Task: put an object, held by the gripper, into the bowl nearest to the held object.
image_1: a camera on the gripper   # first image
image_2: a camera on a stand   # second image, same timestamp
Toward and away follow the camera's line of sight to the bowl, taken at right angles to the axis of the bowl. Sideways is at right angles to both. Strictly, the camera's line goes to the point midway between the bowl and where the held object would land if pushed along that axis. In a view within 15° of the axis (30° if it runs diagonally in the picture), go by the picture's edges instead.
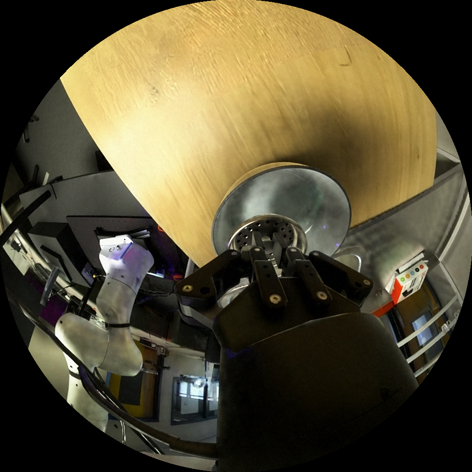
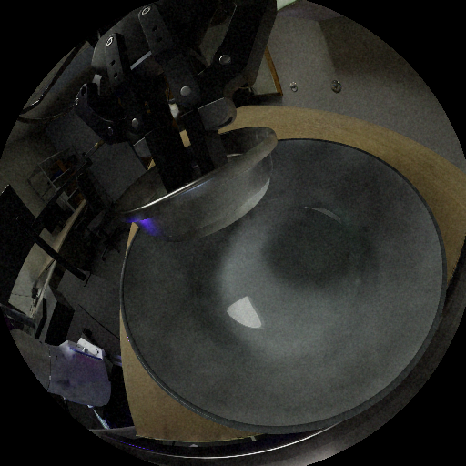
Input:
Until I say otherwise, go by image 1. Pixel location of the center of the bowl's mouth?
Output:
(287, 239)
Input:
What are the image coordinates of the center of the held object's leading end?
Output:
(264, 239)
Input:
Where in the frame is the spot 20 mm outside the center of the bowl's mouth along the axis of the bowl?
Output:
(292, 251)
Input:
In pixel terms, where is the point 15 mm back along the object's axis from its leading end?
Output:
(267, 248)
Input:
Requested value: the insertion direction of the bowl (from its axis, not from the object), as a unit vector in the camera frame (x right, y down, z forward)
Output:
[-0.02, -0.64, 0.76]
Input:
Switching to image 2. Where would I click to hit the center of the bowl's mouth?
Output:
(266, 204)
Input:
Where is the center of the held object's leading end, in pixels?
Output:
(207, 197)
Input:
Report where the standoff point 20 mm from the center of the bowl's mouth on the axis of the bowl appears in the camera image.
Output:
(256, 167)
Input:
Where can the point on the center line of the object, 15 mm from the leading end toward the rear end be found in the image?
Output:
(194, 172)
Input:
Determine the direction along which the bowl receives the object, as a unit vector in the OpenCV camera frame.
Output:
[0.32, 0.63, 0.71]
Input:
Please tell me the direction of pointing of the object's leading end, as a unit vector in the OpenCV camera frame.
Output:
[0.33, 0.70, 0.64]
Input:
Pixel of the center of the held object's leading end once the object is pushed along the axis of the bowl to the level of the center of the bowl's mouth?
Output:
(212, 206)
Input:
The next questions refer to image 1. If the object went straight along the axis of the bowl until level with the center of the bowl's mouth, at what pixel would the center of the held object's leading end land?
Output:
(264, 235)
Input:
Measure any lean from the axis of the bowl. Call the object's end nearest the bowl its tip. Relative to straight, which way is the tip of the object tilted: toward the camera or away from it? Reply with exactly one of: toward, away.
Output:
away
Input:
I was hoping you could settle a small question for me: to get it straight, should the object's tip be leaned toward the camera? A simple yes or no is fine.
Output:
Yes
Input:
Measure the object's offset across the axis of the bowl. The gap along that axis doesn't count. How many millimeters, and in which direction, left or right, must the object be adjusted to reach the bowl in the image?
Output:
24.7 mm, right
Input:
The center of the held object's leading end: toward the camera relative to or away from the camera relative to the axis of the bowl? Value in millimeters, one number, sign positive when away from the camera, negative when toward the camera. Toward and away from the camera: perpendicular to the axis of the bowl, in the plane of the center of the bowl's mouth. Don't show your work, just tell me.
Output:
-17.4
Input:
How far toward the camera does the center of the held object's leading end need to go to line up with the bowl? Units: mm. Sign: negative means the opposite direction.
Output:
-17.4
